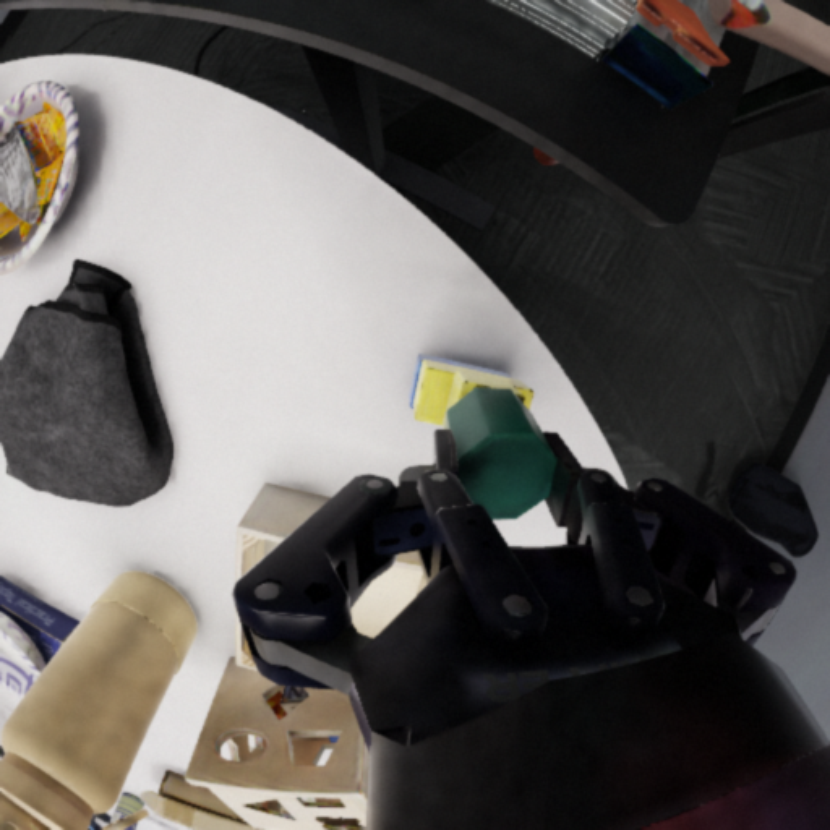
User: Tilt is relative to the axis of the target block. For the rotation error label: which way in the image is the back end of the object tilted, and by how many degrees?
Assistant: Left, 2°
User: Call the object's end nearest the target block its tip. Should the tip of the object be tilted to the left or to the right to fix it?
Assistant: The tip should be tilted to the left.
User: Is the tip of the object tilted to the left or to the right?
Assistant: The tip is tilted to the right.
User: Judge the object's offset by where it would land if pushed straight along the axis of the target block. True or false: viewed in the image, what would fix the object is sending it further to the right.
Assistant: True
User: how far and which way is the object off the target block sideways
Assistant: 2.0 mm left
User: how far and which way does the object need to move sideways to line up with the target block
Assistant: 2.0 mm right
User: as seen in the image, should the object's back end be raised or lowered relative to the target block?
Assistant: it should be raised.
